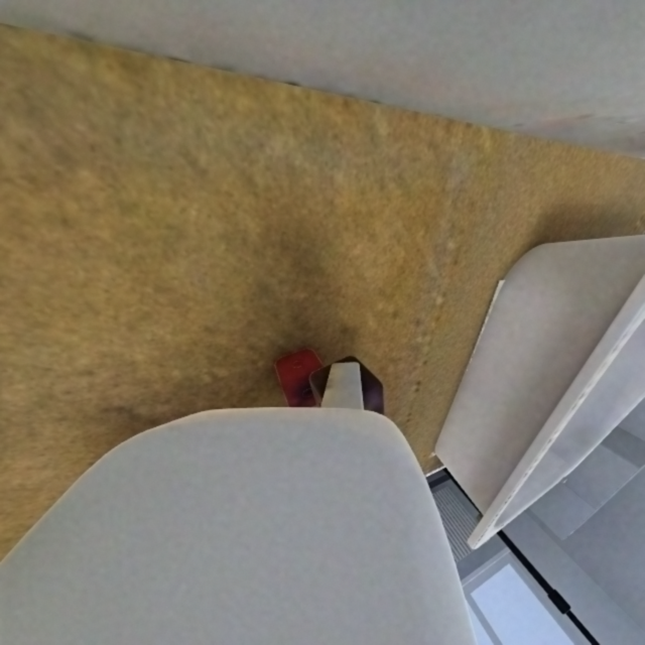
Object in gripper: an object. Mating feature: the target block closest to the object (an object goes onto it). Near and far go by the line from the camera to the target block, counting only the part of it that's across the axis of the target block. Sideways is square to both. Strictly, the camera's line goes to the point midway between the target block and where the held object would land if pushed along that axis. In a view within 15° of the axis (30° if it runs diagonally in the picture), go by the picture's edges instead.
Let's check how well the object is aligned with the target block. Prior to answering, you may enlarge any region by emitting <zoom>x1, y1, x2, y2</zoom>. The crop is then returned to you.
<zoom>270, 310, 410, 450</zoom>
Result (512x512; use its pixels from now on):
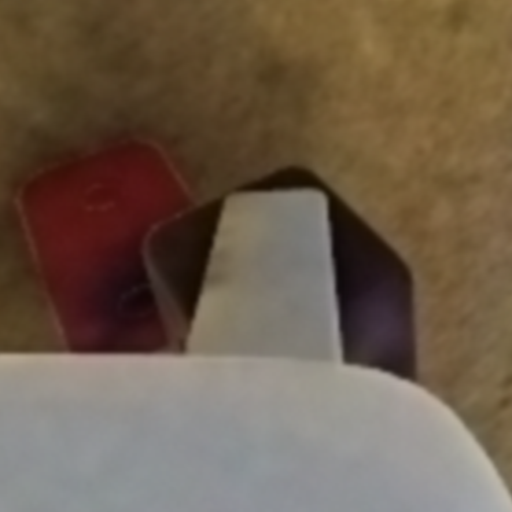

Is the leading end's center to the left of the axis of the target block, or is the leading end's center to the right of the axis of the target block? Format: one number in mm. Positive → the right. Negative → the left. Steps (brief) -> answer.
Leading end at [233, 256], target block at [141, 304]
Gap along the axis ≈ 3.4 mm
Pushed straight on, it lands at [226, 245]
Its miss has a component of 102.5 px to the right
Scale that way ≈ 5.07 px/mm
Offset = 102.5 / 5.07 = 20.2 mm
So: 20.2

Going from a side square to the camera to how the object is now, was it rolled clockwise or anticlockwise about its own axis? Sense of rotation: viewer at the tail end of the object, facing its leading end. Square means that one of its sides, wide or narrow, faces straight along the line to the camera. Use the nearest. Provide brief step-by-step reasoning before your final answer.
Across its leading end, its midline runs from [154, 294] to [307, 220]
Square to the camera, that would run from [163, 312] to [301, 201]
So it's rolled about 19° clockwise
So: clockwise

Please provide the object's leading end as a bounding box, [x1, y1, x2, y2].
[135, 153, 315, 354]

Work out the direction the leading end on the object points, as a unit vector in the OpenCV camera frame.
[-0.42, -0.40, 0.82]

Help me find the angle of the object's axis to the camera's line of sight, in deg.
48°
